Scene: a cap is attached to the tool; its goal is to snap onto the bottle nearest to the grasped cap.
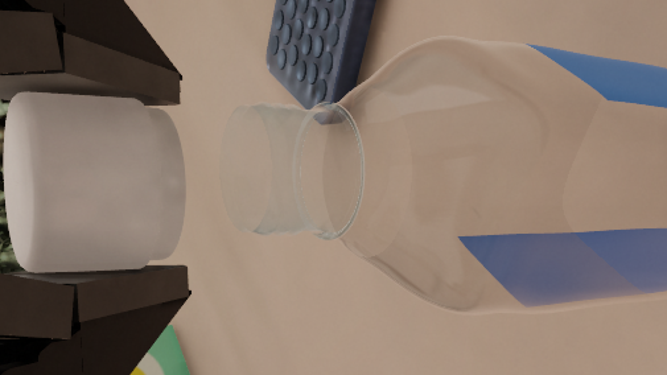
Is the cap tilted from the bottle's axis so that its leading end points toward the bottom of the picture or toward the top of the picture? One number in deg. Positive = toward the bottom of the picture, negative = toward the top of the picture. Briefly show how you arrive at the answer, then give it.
Leading end at x=160, y=184
20 mm back along its center line: x=45, y=183
If it were straight, that would be at x=46, y=183
The difference has a component of 0.4 px toward the top of the picture
At about 5.66 px/mm, that's 0.4 / 5.66 = 0.1 mm
Its back end leans asin(0.1 / 20) = 0° that way
So: 0
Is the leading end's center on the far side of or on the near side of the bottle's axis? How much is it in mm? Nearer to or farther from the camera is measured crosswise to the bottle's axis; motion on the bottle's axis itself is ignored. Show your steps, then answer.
Leading end at x=160, y=184, bottle at x=254, y=169
Gap along the axis ≈ 16.2 mm
Pushed straight on, it lands at x=240, y=185
Its miss has a component of 13.6 px to the far side
Scale that way ≈ 2.04 px/mm
Offset = 13.6 / 2.04 = 6.7 mm
So: 6.7 mm to the far side
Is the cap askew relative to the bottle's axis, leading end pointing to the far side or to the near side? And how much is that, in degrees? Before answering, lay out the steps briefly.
Leading end at x=160, y=184
20 mm back along its center line: x=45, y=183
If it were straight, that would be at x=46, y=183
The difference has a component of 0.3 px to the far side
At about 1.22 px/mm, that's 0.3 / 1.22 = 0.2 mm
Its back end leans asin(0.2 / 20) = 1° that way, so its leading end points to the near side
So: 1° to the near side
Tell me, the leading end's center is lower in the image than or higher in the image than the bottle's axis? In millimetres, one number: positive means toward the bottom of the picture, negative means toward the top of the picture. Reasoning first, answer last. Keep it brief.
Leading end at x=160, y=184, bottle at x=254, y=169
Gap along the axis ≈ 16.2 mm
Pushed straight on, it lands at x=240, y=185
Its miss has a component of 15.9 px toward the bottom of the picture
Scale that way ≈ 4.96 px/mm
Offset = 15.9 / 4.96 = 3.2 mm
So: 3.2
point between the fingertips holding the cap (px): x=119, y=187
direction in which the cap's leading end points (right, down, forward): [0.78, -0.06, 0.62]
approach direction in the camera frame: [0.78, -0.06, 0.63]
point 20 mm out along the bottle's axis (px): x=151, y=167
